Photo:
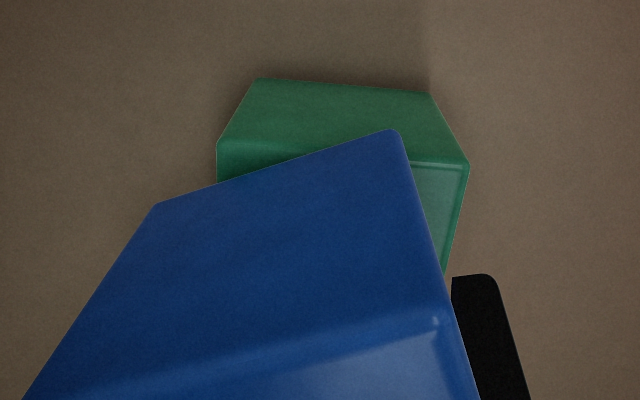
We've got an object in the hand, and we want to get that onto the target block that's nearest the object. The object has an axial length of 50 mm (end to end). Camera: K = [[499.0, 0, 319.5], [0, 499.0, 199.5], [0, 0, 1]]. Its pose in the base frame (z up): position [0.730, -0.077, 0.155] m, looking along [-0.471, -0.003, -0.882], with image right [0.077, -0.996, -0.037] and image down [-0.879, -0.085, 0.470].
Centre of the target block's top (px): [332, 259]
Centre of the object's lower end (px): [313, 267]
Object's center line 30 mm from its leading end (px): [304, 382]
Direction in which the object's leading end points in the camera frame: [0.03, -0.47, 0.88]
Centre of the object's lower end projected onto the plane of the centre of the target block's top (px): [313, 259]
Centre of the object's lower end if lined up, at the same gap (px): [332, 267]
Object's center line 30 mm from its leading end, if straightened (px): [303, 381]
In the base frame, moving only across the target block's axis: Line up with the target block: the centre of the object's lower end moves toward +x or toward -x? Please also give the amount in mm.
+x, 0.4 mm
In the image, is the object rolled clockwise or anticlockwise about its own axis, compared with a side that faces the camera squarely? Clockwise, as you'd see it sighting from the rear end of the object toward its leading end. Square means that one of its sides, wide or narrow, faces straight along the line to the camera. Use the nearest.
Anticlockwise
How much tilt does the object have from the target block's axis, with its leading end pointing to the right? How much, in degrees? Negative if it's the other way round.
0
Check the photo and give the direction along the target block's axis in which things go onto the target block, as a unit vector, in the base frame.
[0.00, 0.00, -1.00]
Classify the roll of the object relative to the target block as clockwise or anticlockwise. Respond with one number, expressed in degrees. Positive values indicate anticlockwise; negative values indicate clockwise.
24
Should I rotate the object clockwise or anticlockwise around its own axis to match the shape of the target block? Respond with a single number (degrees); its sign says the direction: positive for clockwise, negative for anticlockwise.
24
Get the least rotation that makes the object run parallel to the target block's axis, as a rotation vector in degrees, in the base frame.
[0, 0, 0]
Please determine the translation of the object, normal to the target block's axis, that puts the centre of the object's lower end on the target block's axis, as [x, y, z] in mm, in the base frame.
[0.4, -4.0, 0.0]
